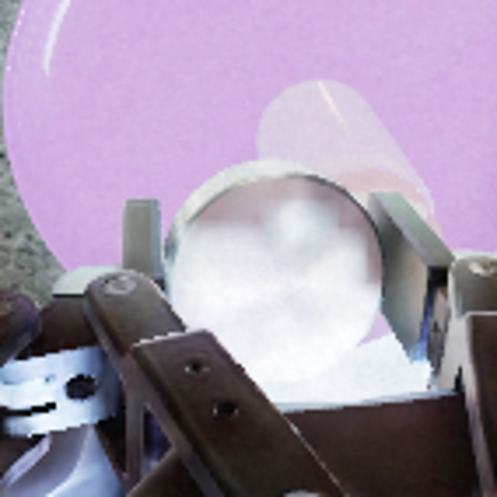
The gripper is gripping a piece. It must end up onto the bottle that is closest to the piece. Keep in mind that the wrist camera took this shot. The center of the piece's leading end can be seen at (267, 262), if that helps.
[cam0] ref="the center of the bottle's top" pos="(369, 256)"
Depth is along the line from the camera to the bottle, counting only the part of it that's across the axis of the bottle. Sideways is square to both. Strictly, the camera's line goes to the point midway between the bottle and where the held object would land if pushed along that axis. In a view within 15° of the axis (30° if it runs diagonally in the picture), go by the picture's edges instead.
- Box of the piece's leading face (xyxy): [162, 159, 369, 358]
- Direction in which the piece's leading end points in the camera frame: [0.01, -0.13, 0.99]
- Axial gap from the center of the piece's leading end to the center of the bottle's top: 22.4 mm
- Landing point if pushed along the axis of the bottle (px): (259, 217)
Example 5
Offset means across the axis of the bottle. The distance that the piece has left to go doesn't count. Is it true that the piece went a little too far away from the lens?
No
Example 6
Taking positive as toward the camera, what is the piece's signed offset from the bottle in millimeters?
+19.7 mm
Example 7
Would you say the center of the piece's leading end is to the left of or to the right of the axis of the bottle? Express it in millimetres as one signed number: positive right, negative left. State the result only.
-22.4
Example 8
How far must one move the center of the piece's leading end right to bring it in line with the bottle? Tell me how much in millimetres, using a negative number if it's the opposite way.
22.4
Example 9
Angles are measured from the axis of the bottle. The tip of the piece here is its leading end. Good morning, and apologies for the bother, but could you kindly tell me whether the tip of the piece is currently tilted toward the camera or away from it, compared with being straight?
Away
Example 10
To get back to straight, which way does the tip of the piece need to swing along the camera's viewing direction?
Toward the camera
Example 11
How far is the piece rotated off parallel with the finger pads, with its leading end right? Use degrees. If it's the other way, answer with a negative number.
1
